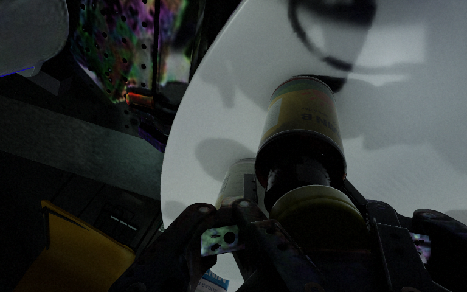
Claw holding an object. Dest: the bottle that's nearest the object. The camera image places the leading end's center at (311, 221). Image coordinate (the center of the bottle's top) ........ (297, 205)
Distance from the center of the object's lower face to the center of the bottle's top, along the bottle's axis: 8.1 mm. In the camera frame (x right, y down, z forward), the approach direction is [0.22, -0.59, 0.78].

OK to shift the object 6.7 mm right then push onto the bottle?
Not yet. That move goes the wrong way. Tilt the object's rear end 12 degrees left and 12 degrees farther from the camera, pivoting on its leading end. Shift the object 6.7 mm left. Then guide it straight on.
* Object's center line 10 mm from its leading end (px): (317, 237)
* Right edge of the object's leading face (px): (356, 219)
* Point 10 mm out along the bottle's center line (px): (296, 221)
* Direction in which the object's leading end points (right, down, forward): [0.04, -0.39, 0.92]
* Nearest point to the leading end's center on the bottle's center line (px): (296, 218)
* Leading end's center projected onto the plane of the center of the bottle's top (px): (311, 208)
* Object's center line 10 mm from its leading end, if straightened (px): (311, 240)
